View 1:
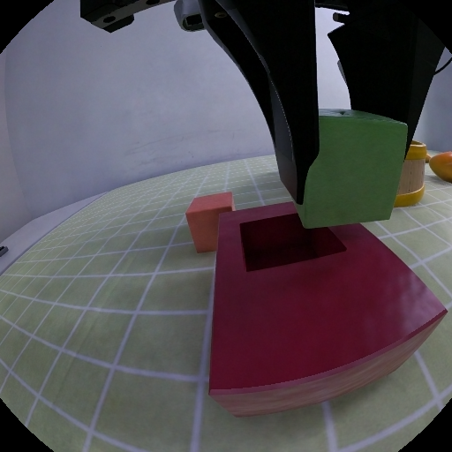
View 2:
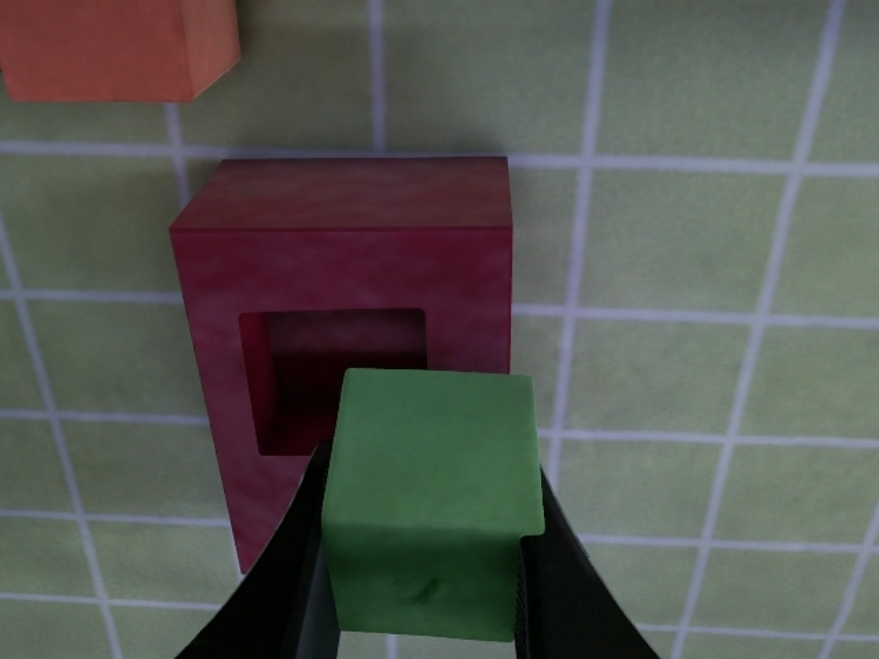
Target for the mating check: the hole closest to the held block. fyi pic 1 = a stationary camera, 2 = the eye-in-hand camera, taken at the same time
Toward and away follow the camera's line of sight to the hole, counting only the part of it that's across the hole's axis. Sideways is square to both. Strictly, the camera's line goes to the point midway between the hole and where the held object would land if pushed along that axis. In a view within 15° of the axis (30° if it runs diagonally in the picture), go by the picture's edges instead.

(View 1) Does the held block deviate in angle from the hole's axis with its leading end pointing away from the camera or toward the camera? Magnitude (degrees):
away, 7°

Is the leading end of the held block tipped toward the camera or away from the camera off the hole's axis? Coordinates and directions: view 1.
away

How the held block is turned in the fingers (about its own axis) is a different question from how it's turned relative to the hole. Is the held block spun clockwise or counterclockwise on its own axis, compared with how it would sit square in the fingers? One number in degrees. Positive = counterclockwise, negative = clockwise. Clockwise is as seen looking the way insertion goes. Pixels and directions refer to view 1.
-7

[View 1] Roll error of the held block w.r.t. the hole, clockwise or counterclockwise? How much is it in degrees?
clockwise, 6°

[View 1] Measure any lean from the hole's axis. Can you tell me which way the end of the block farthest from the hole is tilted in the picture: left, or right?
Right

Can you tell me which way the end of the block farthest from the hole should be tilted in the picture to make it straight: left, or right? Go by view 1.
Left
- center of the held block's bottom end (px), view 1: [334, 199]
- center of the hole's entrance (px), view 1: [286, 234]
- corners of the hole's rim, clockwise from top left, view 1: [237, 222], [311, 210], [349, 250], [244, 272]
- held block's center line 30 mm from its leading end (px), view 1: [338, 122]
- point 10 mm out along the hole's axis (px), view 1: [285, 212]
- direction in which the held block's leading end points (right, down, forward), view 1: [0.16, 0.81, 0.56]
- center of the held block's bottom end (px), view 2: [432, 434]
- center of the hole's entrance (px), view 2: [337, 386]
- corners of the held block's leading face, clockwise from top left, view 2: [343, 362], [534, 376], [509, 497], [342, 486]
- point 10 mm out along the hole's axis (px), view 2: [329, 414]
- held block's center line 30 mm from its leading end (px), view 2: [428, 563]
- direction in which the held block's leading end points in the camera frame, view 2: [0.02, -0.63, 0.78]
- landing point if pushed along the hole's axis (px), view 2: [435, 395]
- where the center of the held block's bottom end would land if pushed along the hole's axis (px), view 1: [332, 228]

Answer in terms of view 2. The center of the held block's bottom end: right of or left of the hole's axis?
right

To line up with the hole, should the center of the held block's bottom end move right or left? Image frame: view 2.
left

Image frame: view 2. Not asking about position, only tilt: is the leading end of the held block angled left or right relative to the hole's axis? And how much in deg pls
left, 3°
